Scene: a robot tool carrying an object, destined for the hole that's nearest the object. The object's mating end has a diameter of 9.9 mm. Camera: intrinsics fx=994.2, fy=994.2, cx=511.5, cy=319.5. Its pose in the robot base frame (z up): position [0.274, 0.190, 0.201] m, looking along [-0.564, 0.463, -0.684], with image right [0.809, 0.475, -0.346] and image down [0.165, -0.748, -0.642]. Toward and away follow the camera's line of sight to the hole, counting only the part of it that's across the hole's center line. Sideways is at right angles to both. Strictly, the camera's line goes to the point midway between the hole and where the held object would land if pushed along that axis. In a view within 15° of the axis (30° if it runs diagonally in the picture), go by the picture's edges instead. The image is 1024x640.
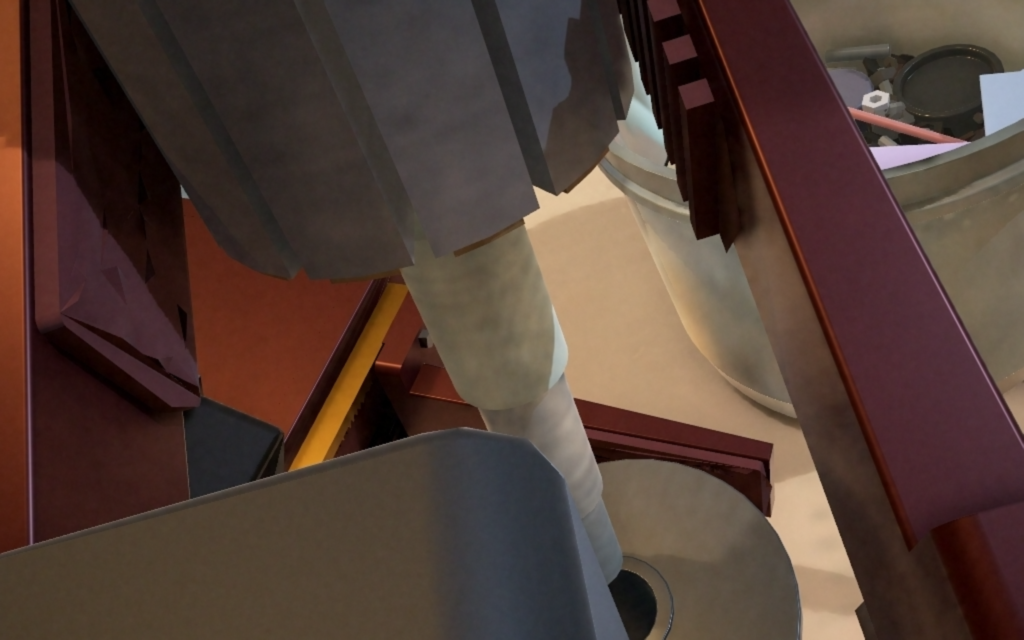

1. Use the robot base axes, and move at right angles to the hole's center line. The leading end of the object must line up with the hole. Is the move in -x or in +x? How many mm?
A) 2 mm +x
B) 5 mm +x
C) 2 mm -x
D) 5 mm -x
B
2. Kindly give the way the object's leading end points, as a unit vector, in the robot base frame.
[-0.01, -0.11, -0.99]
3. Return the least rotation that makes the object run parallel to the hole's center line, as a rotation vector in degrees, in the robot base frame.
[6, -1, 0]
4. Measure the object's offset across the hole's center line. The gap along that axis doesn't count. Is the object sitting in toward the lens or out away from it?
out
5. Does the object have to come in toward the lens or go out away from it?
in
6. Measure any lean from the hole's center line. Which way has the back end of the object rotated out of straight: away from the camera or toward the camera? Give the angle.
Away from the camera, 3°
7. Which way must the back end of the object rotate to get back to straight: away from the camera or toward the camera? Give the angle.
Toward the camera, 3°
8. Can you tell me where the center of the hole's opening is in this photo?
x=611, y=611
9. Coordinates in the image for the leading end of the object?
x=592, y=565
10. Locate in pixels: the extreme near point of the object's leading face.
x=607, y=589
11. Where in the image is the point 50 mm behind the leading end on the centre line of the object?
x=498, y=336
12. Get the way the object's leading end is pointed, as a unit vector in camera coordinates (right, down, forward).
[0.28, 0.72, 0.64]
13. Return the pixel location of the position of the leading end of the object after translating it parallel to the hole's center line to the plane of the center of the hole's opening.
x=597, y=573
